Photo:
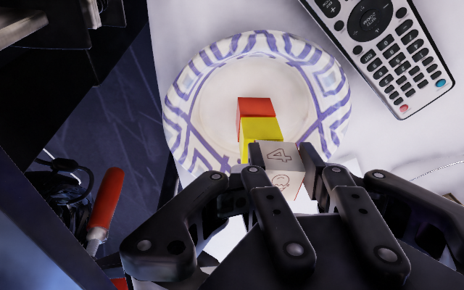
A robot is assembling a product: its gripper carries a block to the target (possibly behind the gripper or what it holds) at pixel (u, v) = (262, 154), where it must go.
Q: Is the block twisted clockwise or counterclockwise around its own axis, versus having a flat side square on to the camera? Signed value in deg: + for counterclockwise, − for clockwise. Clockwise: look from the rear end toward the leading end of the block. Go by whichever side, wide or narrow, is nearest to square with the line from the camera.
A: -22.6
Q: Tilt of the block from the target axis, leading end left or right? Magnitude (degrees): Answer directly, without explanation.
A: right, 0.4 deg
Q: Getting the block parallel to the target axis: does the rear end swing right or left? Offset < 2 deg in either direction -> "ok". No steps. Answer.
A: ok
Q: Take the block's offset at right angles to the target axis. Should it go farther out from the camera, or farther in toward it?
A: Farther out from the camera, 4 mm.
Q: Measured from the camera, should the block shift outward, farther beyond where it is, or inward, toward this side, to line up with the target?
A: Outward
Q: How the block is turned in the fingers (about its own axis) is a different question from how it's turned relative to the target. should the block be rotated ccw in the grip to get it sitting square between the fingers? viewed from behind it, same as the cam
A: yes
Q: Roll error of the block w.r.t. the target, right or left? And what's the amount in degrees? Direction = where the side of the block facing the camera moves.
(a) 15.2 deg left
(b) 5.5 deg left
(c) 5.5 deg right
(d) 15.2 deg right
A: c
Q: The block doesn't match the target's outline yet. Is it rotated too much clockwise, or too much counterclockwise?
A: It's rotated too much clockwise.
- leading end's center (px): (270, 156)
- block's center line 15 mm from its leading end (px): (274, 170)
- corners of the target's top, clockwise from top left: (243, 139), (284, 138), (278, 167), (241, 168)
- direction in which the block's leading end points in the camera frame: [-0.04, -0.63, 0.78]
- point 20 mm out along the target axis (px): (266, 173)
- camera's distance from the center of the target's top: 19.6 cm
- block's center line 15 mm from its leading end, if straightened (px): (274, 170)
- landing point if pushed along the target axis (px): (268, 149)
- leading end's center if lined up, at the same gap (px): (263, 161)
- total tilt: 0.9 deg
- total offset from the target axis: 7 mm
